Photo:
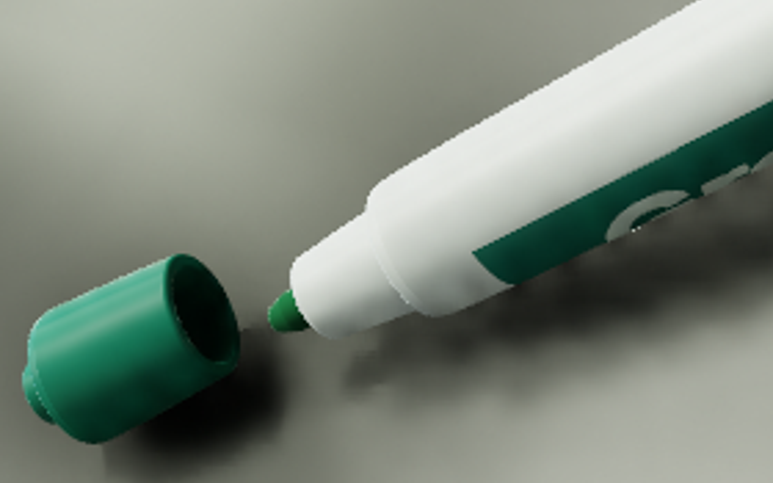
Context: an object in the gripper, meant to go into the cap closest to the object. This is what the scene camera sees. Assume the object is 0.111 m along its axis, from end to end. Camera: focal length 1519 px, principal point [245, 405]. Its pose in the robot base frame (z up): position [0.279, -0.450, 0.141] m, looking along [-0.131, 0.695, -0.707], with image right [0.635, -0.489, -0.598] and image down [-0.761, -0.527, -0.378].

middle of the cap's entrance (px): [204, 313]
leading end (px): [274, 321]
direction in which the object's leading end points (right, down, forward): [-0.74, 0.36, 0.57]
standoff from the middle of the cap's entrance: 10.3 mm
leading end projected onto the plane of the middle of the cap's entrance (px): [208, 350]
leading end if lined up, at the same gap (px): [270, 283]
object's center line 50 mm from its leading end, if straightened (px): [654, 156]
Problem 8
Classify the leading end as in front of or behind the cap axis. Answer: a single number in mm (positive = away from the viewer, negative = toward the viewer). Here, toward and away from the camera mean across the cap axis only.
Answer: -3.0
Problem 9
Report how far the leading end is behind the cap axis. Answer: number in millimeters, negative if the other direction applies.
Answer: -3.0
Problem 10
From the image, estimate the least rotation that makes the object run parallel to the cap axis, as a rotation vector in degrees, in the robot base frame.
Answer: [3, 5, 1]
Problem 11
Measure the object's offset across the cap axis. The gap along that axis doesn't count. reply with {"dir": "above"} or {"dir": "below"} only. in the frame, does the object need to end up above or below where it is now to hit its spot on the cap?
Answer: {"dir": "above"}
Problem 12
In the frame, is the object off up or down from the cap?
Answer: down
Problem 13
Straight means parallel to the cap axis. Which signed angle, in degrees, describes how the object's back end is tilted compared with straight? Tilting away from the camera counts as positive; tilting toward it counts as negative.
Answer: -5°
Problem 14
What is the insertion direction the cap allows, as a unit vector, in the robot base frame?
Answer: [-0.83, 0.56, 0.01]
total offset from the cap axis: 5.4 mm
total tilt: 6°
